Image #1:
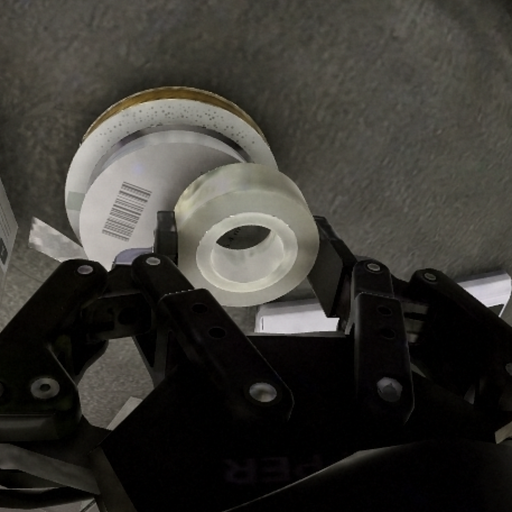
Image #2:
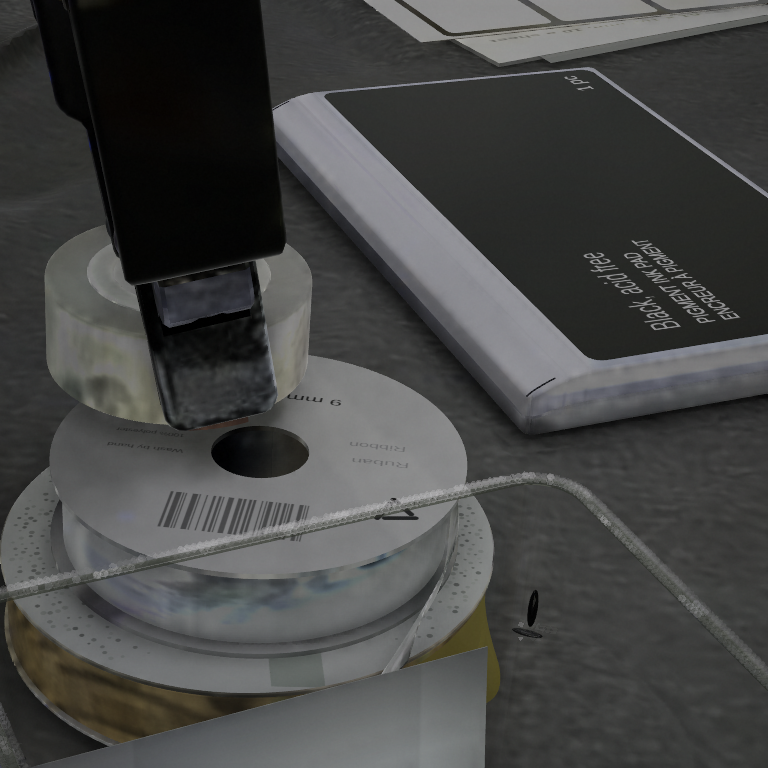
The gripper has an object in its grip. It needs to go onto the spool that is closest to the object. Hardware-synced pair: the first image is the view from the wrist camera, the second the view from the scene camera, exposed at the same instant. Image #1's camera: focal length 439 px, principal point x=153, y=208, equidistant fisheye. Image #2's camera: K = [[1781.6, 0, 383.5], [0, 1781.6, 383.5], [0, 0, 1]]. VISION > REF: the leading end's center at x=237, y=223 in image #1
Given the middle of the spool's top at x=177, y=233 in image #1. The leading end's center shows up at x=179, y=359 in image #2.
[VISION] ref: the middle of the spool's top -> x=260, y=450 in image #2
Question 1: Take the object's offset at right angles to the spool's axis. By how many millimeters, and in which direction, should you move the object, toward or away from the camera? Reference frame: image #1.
8 mm away from the camera

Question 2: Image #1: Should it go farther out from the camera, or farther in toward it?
Farther out from the camera, 8 mm.

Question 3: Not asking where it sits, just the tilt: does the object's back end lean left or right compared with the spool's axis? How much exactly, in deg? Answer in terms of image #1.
Left, 1°

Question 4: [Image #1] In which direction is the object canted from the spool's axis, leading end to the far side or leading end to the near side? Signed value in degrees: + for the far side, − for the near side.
0
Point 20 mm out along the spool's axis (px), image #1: x=178, y=264
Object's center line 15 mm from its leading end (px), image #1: x=242, y=247
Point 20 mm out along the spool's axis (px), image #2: x=263, y=363
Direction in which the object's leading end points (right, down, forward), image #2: [-0.07, 0.86, 0.50]
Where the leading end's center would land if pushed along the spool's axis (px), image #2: x=179, y=397
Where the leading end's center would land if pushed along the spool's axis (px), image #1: x=234, y=210
